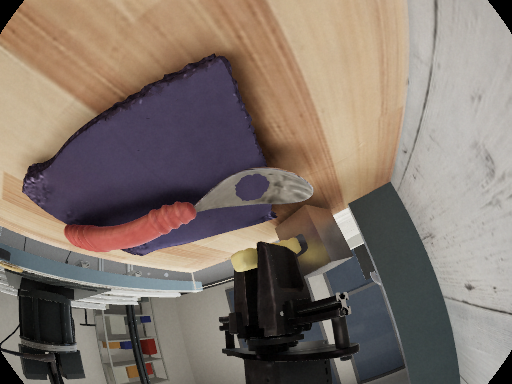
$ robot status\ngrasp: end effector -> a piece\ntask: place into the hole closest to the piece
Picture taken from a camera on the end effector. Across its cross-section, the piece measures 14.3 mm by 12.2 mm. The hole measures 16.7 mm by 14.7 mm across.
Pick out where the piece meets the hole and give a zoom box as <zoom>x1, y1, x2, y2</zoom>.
<zoom>230, 200, 330, 300</zoom>
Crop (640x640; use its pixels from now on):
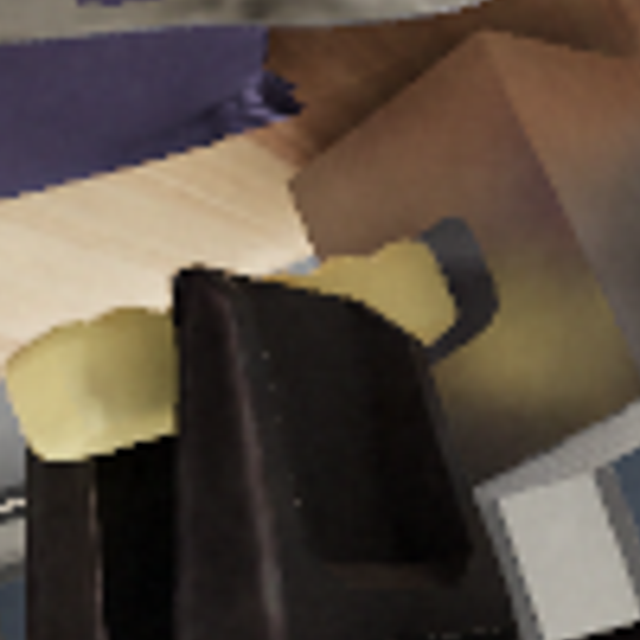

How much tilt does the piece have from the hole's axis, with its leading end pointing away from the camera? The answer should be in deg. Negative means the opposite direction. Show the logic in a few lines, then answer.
If it were straight, the piece would be seen about 37° from end-on
It's seen about 37° from end-on
Its tail end leans 37 - 37 = 0°
=> 0

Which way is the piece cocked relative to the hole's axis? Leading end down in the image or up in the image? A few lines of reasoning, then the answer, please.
Leading end at (409, 301)
50 mm back along its center line: (80, 385)
If it were straight, that would be at (69, 310)
The difference has a component of 74.2 px down in the image
At about 10.91 px/mm, that's 74.2 / 10.91 = 6.8 mm
Its tail end leans asin(6.8 / 50) = 8° that way, so its leading end points up in the image
=> up

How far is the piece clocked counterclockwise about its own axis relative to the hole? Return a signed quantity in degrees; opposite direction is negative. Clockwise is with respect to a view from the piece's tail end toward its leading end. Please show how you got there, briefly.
Across its leading end, its midline runs from (389, 259) to (429, 343)
Matched to the hole, that would run from (388, 260) to (430, 342)
So it's rolled about 2° clockwise
=> -2

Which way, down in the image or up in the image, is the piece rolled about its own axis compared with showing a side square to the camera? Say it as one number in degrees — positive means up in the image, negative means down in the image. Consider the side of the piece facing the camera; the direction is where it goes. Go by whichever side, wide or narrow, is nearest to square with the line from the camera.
13

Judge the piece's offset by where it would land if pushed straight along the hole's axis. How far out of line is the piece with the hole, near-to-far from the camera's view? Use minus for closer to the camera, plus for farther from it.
+2.4 mm

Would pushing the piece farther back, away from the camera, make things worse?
Yes
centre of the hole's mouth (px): (433, 295)
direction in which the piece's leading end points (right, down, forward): [0.72, 0.04, 0.69]
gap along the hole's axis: 1.7 mm
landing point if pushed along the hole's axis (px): (418, 300)
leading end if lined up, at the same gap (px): (425, 295)
